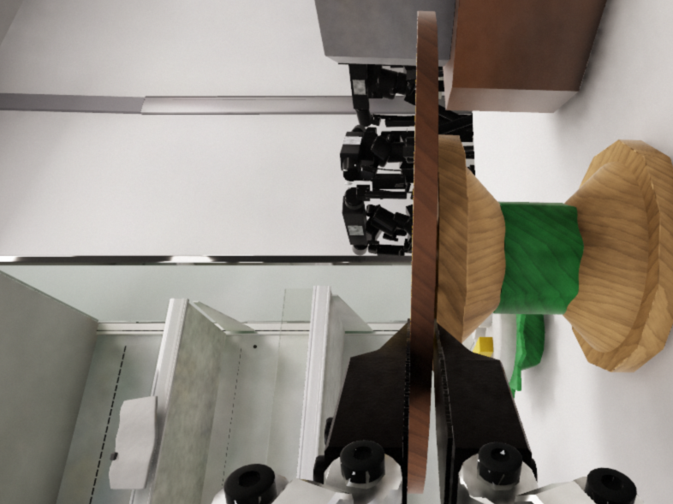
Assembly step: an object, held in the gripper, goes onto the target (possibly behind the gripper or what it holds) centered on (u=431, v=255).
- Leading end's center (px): (425, 263)
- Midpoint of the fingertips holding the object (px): (421, 323)
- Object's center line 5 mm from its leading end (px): (411, 263)
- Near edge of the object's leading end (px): (436, 267)
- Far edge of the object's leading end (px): (420, 262)
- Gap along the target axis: 4 mm
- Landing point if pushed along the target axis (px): (434, 263)
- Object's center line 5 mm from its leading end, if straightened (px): (411, 263)

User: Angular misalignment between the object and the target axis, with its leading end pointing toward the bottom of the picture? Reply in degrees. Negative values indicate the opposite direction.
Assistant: 1

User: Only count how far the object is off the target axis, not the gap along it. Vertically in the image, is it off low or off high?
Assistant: Low

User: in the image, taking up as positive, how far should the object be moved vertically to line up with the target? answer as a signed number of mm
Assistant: +3 mm
